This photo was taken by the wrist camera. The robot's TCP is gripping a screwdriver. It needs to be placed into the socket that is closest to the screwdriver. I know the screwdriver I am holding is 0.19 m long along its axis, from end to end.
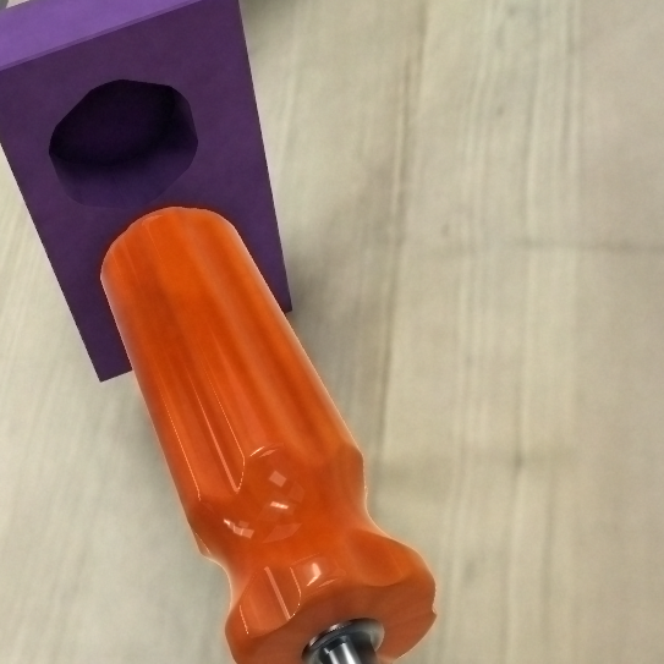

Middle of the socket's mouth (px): [125, 147]
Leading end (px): [166, 255]
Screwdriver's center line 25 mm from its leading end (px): [204, 339]
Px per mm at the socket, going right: 4.7
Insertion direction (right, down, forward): [-0.28, -0.63, 0.73]
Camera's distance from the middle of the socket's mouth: 20.0 cm
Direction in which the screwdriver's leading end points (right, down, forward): [-0.27, -0.62, 0.74]
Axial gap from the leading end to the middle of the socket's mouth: 24.4 mm
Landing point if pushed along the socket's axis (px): [135, 187]
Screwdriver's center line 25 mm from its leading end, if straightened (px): [205, 340]
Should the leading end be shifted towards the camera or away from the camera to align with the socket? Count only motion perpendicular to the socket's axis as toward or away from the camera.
Towards
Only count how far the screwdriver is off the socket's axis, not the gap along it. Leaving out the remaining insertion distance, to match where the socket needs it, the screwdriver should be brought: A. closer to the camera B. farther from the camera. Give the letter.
A
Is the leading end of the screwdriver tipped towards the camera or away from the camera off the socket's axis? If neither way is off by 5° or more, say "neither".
neither
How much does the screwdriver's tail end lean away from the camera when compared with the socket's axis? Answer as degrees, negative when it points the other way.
-1
